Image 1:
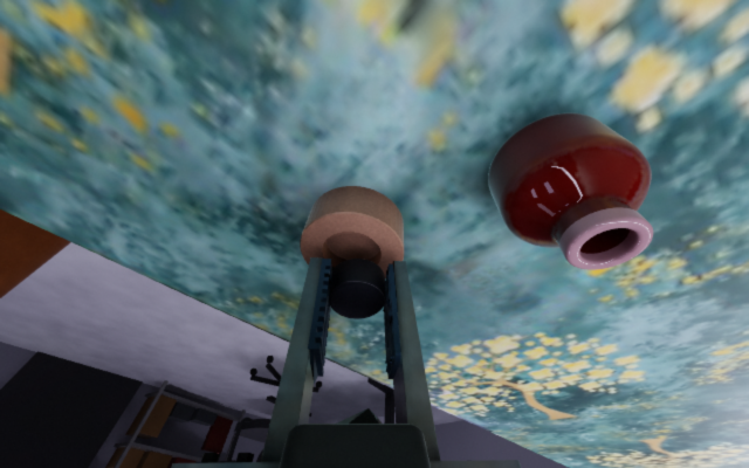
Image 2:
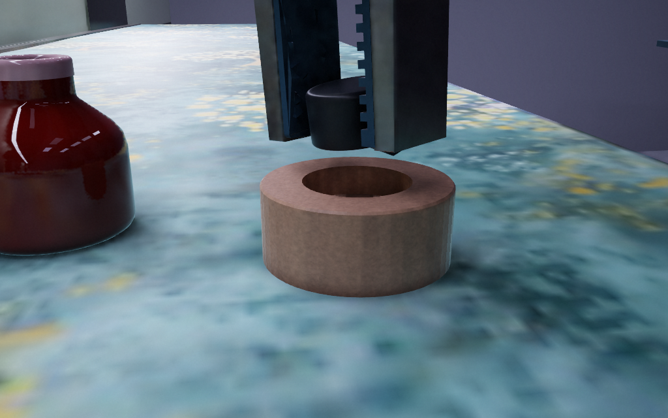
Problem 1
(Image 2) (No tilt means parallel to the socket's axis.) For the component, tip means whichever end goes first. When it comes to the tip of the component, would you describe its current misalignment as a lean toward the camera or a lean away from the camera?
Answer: Away
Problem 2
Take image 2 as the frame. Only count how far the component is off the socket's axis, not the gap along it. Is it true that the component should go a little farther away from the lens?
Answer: No
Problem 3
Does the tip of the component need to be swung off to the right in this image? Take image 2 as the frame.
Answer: No.
